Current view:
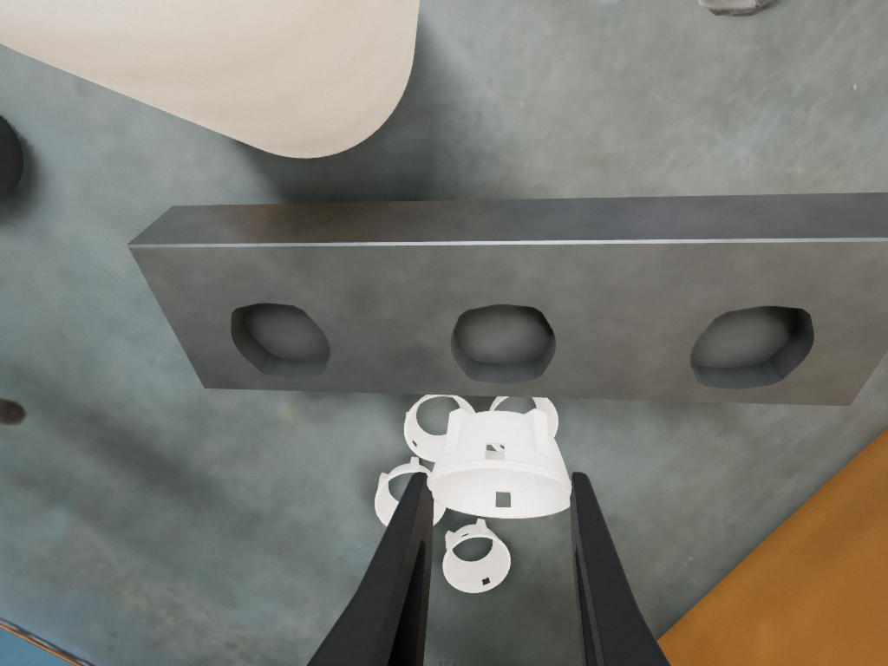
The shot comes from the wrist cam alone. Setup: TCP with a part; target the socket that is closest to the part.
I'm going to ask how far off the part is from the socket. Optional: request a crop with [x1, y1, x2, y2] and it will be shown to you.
[330, 260, 610, 540]
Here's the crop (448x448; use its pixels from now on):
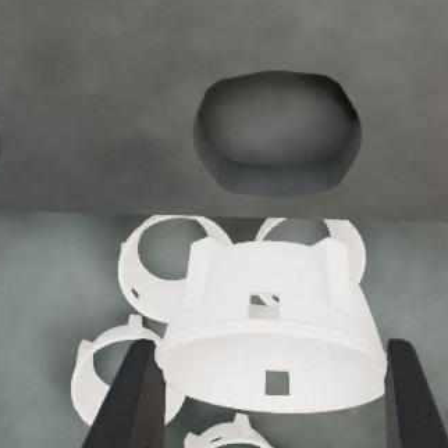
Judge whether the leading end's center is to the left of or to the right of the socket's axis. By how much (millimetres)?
0 mm
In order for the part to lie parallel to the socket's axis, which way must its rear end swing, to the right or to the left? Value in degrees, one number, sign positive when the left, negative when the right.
0
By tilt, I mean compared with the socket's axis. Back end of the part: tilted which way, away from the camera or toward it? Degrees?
Away from the camera, 14°
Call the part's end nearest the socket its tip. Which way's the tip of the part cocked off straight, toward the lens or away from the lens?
Toward
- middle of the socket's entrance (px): (276, 138)
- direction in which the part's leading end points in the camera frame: [0.09, -0.80, 0.59]
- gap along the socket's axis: 37 mm
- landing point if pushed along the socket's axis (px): (274, 139)
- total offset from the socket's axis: 0 mm
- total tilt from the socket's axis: 14°
